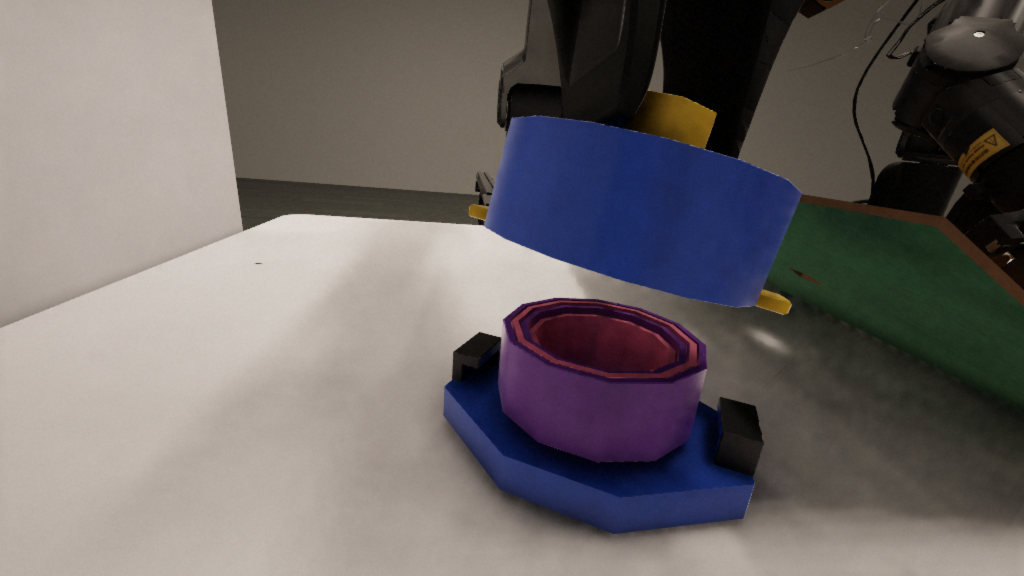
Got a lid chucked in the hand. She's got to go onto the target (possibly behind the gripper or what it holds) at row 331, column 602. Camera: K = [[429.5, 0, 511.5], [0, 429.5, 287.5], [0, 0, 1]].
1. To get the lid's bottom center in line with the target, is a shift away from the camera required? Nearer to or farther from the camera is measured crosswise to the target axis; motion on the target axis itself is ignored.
yes

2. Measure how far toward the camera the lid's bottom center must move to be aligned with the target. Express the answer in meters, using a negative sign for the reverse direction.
-0.012

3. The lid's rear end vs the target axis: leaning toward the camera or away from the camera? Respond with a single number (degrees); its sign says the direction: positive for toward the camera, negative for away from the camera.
-7

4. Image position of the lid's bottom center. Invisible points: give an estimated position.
[611, 258]

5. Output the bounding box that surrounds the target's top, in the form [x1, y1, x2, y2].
[503, 297, 708, 383]

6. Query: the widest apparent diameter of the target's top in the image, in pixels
210 px

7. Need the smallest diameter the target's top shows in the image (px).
79 px

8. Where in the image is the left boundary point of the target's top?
[506, 314]

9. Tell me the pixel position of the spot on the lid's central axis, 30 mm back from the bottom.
[648, 146]

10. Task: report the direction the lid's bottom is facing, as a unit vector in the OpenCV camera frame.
[-0.26, 0.94, 0.22]

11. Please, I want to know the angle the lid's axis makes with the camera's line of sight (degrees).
84°

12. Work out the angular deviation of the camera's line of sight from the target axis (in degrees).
68°

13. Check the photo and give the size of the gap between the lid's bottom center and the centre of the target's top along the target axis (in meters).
0.026 m

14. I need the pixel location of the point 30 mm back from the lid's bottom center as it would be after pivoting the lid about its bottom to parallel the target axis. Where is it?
[630, 141]

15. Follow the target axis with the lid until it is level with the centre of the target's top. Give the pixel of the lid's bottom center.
[597, 346]

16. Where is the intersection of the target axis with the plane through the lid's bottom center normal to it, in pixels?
[615, 250]
